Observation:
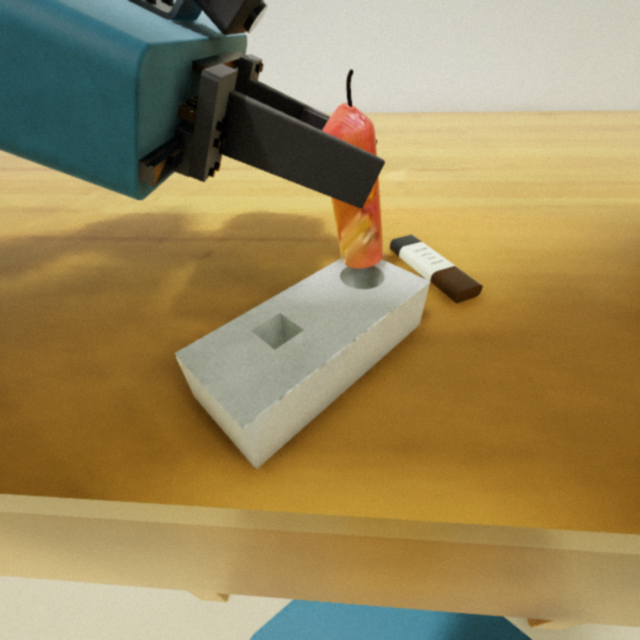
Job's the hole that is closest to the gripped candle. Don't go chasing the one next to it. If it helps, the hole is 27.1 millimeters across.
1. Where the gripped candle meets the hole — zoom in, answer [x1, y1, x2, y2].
[260, 80, 530, 350]
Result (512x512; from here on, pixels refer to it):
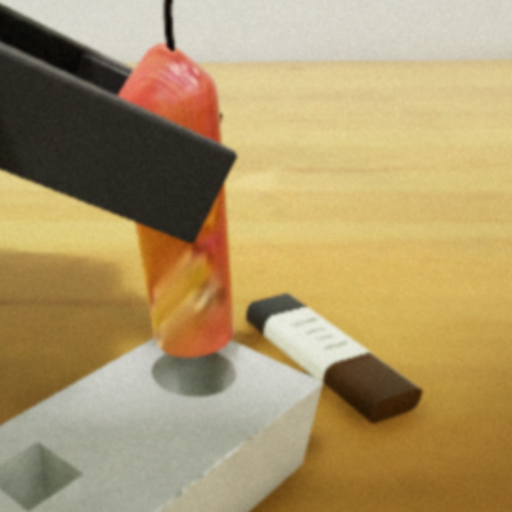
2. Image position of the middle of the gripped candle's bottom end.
[194, 335]
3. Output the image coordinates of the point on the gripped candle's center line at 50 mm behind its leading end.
[177, 178]
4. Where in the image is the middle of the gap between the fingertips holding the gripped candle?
[205, 174]
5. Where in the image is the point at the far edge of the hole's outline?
[195, 348]
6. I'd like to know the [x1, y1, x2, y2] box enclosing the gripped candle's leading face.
[155, 314, 235, 358]
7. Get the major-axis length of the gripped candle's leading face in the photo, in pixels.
80 px
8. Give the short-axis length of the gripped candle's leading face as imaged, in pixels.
42 px
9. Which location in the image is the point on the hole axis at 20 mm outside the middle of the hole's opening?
[198, 315]
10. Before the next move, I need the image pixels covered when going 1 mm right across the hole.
3.2
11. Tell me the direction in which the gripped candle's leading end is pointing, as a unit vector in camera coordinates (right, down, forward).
[0.18, 0.73, 0.66]
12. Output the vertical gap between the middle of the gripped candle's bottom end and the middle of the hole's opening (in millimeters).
6.1 mm
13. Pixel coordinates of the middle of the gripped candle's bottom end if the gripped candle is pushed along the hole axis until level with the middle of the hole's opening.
[193, 351]
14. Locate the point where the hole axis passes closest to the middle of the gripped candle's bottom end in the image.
[195, 355]
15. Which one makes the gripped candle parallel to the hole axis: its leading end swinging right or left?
Left
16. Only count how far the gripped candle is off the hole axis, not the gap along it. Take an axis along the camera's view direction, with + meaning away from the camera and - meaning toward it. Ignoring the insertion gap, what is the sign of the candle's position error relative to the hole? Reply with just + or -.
+
